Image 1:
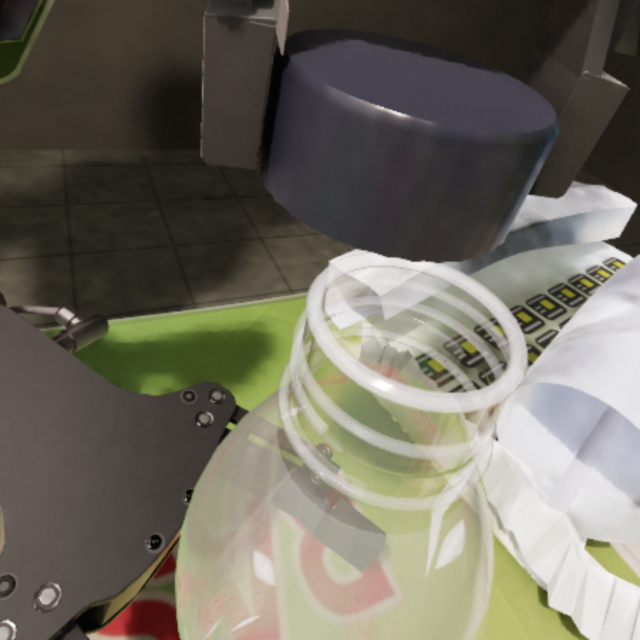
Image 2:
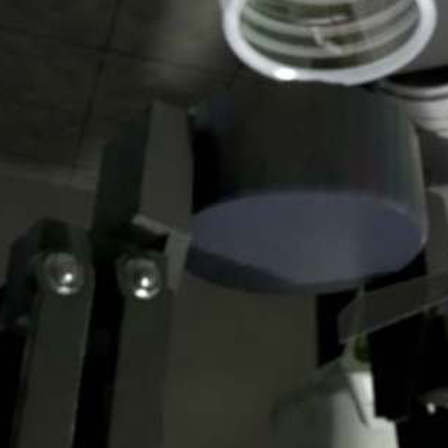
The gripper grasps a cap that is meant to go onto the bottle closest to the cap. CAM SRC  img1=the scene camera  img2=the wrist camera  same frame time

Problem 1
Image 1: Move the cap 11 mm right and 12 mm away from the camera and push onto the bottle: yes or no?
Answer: No. That move goes the wrong way. Tilt the cap's rear end 2.3° away from the camera, pivoting on its leading end. Shift the cap 11 mm right and 12 mm toward the camera. Then guide it straight on.
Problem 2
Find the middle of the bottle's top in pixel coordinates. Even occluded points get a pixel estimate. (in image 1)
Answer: [419, 312]
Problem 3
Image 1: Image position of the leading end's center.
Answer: [385, 183]
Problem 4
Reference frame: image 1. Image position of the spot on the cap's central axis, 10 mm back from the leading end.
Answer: [403, 124]
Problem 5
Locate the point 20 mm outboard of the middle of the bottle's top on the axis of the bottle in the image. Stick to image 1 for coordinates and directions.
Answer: [463, 194]
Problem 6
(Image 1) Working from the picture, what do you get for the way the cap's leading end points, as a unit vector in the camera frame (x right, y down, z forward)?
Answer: [-0.21, 0.80, 0.57]
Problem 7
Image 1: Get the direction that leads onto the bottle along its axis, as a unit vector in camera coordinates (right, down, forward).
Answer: [-0.19, 0.83, 0.53]
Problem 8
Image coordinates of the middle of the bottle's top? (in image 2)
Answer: [329, 30]
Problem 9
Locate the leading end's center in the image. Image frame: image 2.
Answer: [293, 151]
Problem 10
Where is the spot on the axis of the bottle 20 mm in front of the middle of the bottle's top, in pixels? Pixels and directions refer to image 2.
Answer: [333, 143]
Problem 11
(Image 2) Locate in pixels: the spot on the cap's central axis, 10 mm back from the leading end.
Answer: [294, 205]
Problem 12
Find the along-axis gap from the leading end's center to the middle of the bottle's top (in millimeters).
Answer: 13
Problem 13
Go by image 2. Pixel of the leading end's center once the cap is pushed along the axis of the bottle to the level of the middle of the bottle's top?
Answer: [293, 84]
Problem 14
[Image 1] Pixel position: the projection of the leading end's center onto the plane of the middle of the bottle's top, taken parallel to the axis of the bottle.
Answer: [366, 250]
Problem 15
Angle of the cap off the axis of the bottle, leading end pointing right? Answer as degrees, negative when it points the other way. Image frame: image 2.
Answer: -1.2
